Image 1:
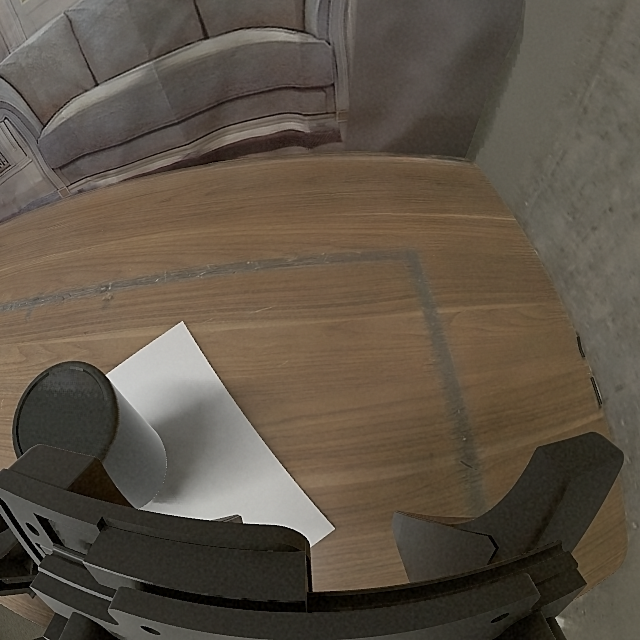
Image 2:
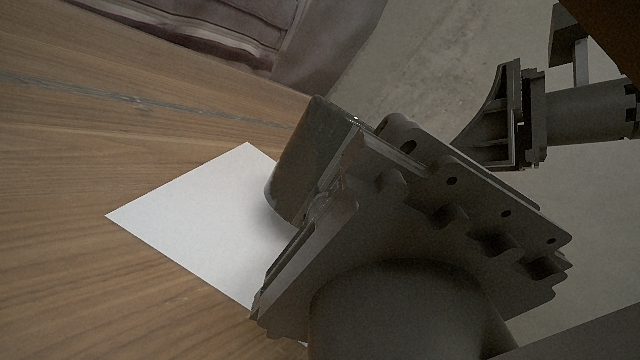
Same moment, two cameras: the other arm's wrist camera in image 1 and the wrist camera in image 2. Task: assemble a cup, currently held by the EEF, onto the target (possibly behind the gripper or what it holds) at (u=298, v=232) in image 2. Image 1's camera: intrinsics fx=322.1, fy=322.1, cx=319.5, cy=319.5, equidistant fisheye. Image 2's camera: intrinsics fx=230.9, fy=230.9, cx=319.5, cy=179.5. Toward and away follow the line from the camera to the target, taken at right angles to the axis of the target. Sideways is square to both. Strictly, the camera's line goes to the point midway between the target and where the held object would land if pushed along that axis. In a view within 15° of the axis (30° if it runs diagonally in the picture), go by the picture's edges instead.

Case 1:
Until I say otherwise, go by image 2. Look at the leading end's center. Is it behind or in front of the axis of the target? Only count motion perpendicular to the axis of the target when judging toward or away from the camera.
in front
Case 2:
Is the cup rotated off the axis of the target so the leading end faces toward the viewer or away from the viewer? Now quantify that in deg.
toward, 9 deg
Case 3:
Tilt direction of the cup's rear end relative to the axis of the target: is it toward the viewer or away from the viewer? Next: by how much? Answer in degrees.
away, 9 deg
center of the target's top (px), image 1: (161, 474)
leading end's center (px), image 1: (121, 463)
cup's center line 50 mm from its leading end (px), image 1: (95, 445)
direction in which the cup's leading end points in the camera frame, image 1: [-0.10, 0.63, 0.77]
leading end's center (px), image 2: (303, 206)
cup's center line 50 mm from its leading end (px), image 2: (327, 167)
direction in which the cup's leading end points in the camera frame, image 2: [-0.50, 0.81, 0.31]
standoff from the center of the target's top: 45.0 mm
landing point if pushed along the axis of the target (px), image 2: (283, 232)
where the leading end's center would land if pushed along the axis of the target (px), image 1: (144, 468)
